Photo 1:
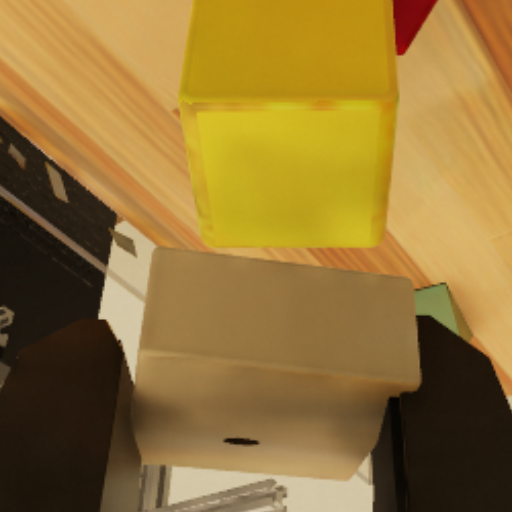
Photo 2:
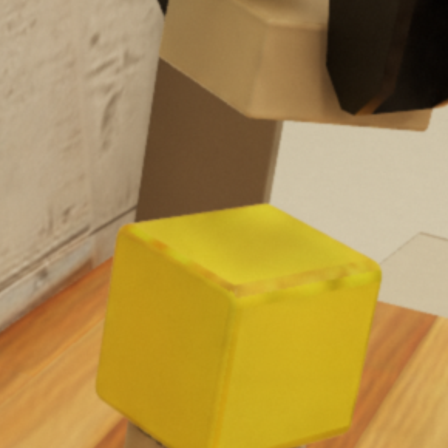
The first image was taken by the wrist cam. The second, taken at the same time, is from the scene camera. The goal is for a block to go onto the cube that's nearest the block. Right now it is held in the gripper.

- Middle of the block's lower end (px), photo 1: [264, 324]
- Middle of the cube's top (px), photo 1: [290, 186]
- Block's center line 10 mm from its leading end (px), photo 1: [262, 397]
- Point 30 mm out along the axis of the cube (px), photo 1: [284, 367]
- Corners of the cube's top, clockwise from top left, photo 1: [179, 104], [398, 107], [381, 253], [201, 251]
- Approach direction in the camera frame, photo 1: [0.01, -0.82, 0.58]
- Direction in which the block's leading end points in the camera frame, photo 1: [-0.01, -0.86, 0.52]
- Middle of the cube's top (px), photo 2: [254, 240]
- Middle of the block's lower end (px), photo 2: [290, 94]
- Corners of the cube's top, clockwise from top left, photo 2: [119, 217], [269, 197], [387, 264], [236, 291]
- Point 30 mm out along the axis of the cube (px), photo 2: [287, 48]
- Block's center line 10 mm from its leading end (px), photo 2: [305, 27]
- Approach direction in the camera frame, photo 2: [-0.20, 0.92, 0.34]
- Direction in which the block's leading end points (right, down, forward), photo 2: [-0.23, 0.93, 0.28]
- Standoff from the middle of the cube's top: 24.0 mm
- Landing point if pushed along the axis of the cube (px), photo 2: [264, 248]
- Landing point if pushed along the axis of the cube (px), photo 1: [271, 184]
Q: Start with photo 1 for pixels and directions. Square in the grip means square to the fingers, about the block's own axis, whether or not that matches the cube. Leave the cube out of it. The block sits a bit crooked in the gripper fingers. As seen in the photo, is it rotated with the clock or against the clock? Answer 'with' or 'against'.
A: with
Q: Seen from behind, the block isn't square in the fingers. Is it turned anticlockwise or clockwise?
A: clockwise
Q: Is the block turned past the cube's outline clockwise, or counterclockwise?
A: clockwise
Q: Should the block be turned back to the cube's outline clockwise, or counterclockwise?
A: counterclockwise
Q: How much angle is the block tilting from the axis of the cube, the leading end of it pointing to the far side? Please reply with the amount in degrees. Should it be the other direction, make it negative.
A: -4
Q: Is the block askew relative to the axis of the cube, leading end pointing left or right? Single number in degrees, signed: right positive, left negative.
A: -1
